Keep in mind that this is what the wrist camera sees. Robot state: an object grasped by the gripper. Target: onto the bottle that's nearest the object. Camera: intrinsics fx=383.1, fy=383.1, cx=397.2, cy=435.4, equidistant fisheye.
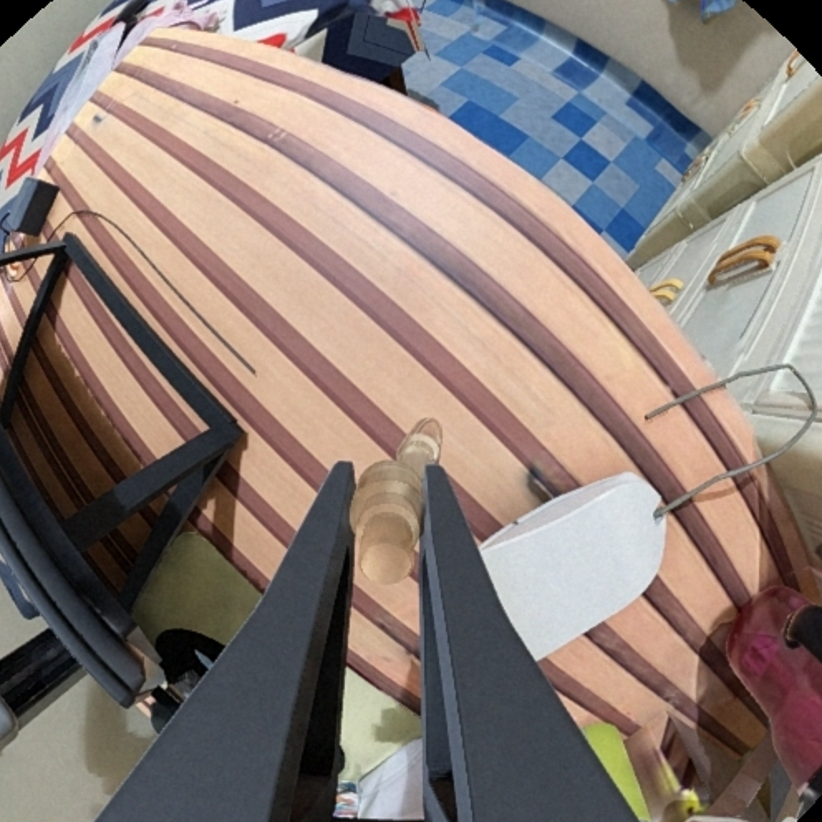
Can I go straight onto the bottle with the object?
Not yet. Tilt the object's rear end 8 degrees to the left and 4 degrees toward the top of the picture, pivoting on its leading end. Move the object 2.2 mm to the right and 1.1 mm toward the bottom of the picture. Then push it straight on.
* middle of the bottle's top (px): (415, 463)
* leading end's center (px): (389, 491)
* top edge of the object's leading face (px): (389, 459)
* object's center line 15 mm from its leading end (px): (388, 522)
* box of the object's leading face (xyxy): [356, 459, 422, 521]
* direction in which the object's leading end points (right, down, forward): [0.00, -0.21, 0.98]
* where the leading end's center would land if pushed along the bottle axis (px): (407, 459)
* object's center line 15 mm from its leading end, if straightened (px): (375, 516)
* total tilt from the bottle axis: 9 degrees
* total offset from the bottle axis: 2.5 mm
